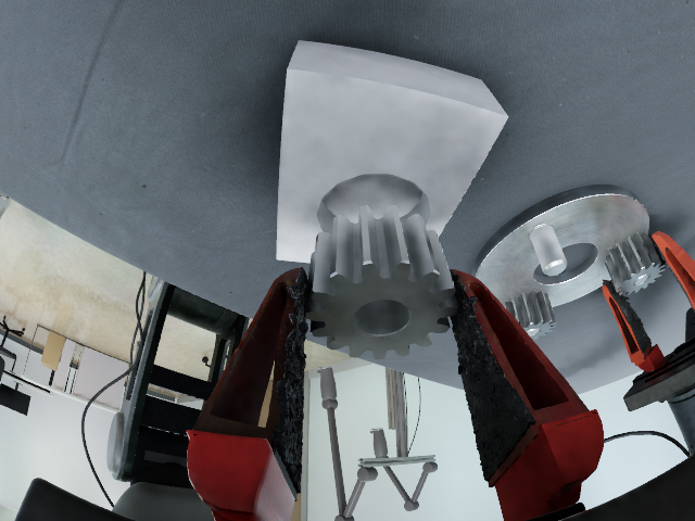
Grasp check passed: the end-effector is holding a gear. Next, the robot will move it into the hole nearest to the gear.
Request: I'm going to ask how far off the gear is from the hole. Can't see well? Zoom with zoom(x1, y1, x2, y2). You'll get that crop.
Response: zoom(230, 130, 500, 400)
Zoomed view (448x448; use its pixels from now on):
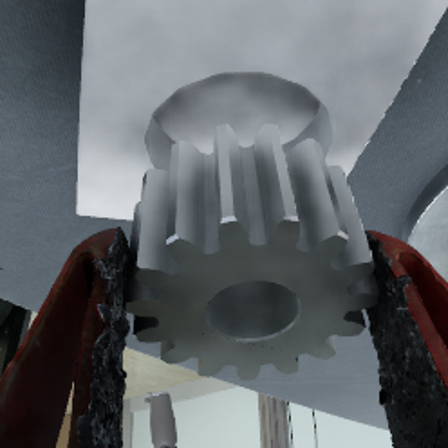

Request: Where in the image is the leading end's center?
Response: (243,213)

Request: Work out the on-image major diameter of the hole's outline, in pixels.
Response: 187 px

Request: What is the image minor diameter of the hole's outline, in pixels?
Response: 127 px

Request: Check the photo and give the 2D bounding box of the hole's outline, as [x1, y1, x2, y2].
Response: [145, 72, 332, 200]

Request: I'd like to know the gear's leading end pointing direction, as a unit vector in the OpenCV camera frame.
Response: [0.00, -0.66, 0.75]

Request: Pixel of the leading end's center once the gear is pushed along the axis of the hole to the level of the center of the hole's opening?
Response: (236,126)

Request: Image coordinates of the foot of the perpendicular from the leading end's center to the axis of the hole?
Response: (246,229)

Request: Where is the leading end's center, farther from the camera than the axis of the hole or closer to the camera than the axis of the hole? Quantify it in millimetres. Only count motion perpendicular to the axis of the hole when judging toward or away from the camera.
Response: closer, 6.0 mm

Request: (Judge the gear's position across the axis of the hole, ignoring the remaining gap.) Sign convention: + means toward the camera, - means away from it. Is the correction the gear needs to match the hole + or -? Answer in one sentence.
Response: The correction is -.

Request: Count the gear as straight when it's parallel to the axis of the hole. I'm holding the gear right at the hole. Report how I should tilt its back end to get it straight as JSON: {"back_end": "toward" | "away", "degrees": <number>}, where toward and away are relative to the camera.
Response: {"back_end": "away", "degrees": 14}

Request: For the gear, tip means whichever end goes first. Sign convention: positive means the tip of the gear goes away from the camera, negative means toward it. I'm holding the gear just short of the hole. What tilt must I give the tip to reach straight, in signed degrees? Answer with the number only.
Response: -14

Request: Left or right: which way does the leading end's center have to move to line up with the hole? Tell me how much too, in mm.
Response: right, 0.3 mm

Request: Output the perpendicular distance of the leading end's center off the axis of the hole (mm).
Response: 6.0 mm
